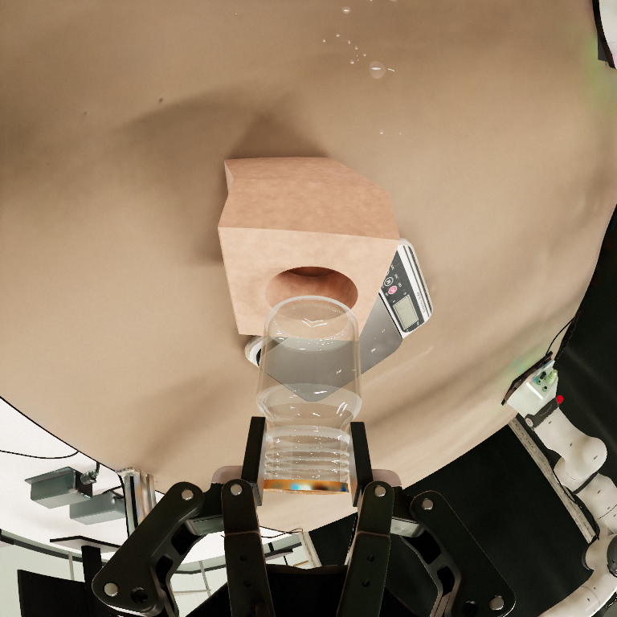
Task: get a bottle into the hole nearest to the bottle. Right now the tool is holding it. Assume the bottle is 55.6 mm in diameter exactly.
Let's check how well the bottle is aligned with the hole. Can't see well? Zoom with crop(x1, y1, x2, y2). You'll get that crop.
crop(110, 160, 470, 520)
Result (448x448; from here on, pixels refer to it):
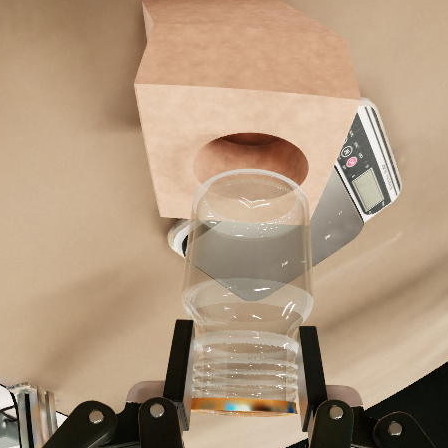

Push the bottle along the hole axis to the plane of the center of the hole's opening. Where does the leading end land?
[251, 179]

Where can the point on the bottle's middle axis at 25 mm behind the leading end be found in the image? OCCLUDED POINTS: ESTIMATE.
[249, 245]

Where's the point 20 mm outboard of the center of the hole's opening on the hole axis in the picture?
[249, 206]

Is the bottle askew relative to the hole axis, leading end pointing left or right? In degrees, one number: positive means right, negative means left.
1

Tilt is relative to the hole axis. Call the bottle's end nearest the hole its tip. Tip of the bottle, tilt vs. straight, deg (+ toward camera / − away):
-3°

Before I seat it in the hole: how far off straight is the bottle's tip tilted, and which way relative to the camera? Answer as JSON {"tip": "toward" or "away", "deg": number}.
{"tip": "away", "deg": 3}

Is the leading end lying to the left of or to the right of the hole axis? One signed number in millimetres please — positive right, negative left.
0.5

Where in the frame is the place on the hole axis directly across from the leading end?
[250, 191]

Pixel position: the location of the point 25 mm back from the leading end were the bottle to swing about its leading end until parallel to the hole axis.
[250, 246]

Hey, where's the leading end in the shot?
[251, 199]

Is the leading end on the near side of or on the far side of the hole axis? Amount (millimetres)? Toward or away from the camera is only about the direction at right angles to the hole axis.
7.1 mm to the far side

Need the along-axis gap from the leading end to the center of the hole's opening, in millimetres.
12.0

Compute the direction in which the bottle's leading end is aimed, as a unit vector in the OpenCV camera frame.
[0.04, -0.80, 0.59]

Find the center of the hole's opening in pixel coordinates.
[250, 170]
